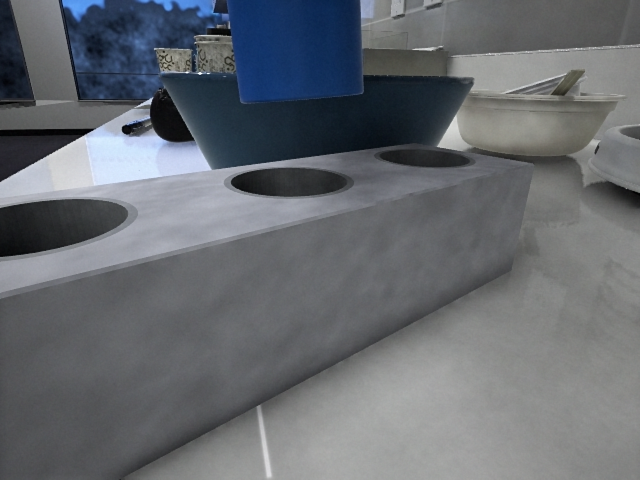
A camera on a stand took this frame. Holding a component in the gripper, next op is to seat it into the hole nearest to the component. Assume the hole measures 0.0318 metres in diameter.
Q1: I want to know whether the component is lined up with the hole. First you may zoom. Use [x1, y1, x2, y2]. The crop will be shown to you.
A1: [90, 0, 450, 360]
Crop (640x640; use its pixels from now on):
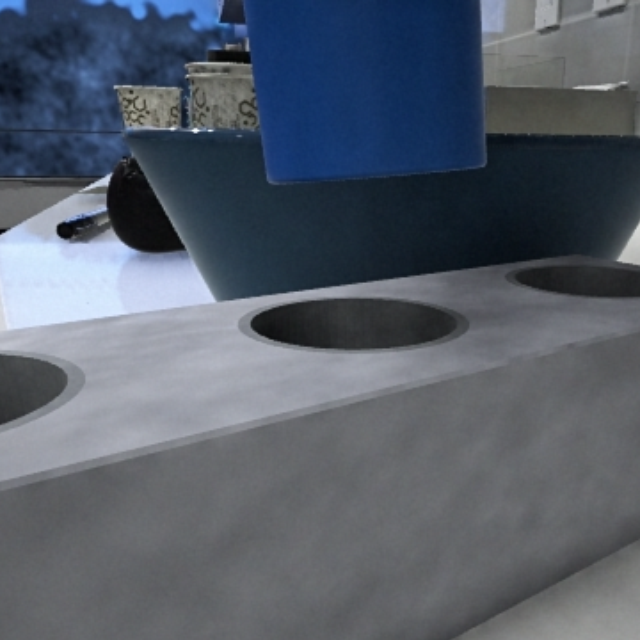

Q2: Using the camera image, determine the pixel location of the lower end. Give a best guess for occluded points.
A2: (377, 175)

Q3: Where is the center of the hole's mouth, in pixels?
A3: (354, 320)

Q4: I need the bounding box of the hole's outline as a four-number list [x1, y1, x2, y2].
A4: [250, 298, 457, 349]

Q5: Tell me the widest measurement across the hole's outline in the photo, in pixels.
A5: 207 px

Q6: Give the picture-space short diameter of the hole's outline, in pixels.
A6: 51 px

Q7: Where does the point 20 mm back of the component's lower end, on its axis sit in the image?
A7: (363, 8)

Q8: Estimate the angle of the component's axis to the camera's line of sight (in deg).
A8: 89°

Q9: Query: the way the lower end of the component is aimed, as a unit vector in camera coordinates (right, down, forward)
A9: [0.08, 0.93, 0.35]

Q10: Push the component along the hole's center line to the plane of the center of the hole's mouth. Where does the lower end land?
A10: (377, 330)

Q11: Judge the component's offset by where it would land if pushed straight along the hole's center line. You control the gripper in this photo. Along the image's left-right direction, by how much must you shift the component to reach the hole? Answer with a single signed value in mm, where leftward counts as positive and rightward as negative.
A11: +3.4 mm

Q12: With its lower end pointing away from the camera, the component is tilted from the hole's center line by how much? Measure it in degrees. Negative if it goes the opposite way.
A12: -2

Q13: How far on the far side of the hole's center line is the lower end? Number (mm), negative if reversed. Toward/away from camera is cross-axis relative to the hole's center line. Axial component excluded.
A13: -6.0

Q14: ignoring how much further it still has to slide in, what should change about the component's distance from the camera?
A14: make it farther

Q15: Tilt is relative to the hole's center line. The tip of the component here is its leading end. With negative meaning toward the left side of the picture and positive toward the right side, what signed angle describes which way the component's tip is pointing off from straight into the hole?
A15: +5°

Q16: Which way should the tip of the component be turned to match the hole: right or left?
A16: Left
